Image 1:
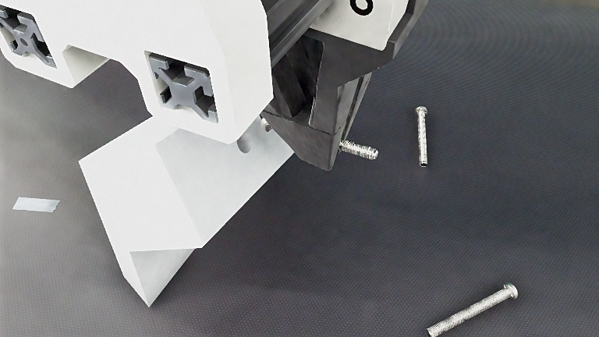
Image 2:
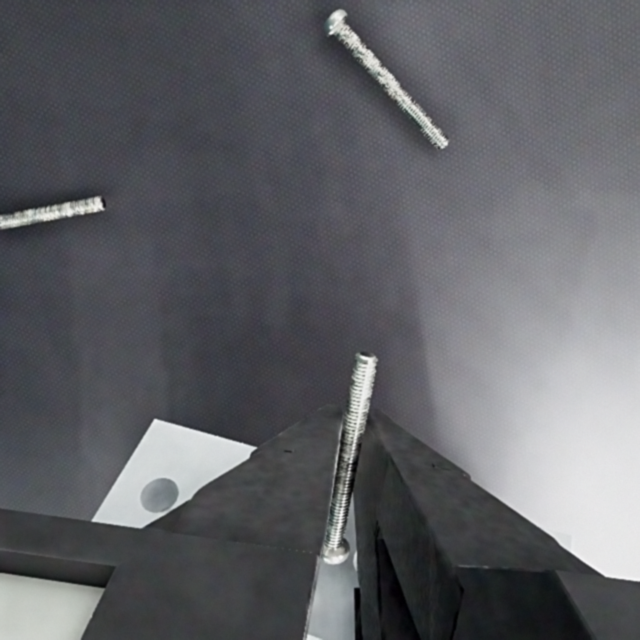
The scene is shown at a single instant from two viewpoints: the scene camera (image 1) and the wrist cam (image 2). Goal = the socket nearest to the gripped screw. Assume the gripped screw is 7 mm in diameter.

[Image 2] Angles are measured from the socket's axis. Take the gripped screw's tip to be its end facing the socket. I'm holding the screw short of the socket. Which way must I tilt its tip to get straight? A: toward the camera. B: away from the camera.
B

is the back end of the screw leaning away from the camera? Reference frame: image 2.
yes
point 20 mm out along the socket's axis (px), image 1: (291, 132)
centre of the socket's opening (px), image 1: (244, 141)
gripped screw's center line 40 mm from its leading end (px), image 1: (369, 152)
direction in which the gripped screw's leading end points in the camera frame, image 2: [-0.14, 0.93, 0.33]
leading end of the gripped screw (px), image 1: (263, 120)

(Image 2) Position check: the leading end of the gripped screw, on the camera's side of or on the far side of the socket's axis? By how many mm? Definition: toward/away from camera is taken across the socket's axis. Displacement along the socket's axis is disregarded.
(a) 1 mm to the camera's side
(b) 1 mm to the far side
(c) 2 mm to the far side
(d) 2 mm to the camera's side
d

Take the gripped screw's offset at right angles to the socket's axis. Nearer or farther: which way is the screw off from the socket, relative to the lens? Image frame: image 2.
Nearer
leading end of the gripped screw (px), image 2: (330, 555)
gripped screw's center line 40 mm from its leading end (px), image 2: (364, 368)
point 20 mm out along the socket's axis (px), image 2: (380, 514)
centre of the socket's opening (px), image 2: (374, 561)
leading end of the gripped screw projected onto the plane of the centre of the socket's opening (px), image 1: (251, 123)
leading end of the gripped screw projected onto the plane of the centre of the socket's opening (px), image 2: (330, 566)

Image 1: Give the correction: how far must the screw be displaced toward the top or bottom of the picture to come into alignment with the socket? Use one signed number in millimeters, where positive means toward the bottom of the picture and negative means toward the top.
+6 mm

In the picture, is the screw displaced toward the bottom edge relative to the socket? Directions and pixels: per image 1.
No

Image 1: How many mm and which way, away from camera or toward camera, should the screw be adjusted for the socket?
7 mm toward the camera.
